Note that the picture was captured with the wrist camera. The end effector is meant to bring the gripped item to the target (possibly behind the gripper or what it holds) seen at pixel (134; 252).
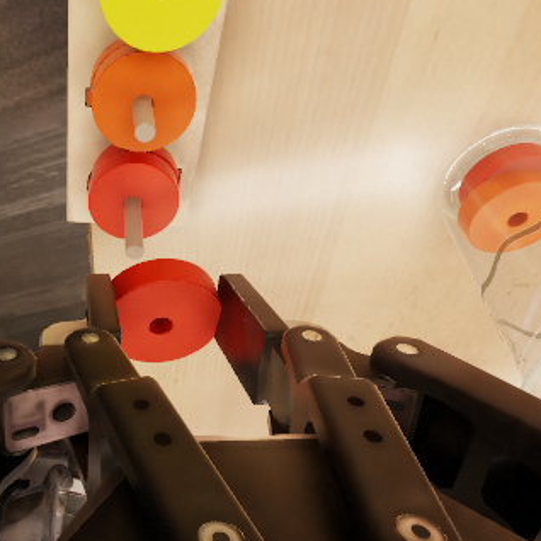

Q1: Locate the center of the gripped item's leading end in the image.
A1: (157, 301)

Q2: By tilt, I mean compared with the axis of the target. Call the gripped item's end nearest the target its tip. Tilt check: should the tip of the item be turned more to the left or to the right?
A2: right

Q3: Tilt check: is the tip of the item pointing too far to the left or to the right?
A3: left

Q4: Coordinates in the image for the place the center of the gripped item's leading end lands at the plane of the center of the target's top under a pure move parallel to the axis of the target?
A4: (152, 249)

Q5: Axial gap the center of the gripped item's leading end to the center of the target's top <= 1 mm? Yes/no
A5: No

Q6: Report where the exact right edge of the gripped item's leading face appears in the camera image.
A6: (215, 293)

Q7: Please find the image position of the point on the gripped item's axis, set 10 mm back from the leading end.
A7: (163, 324)
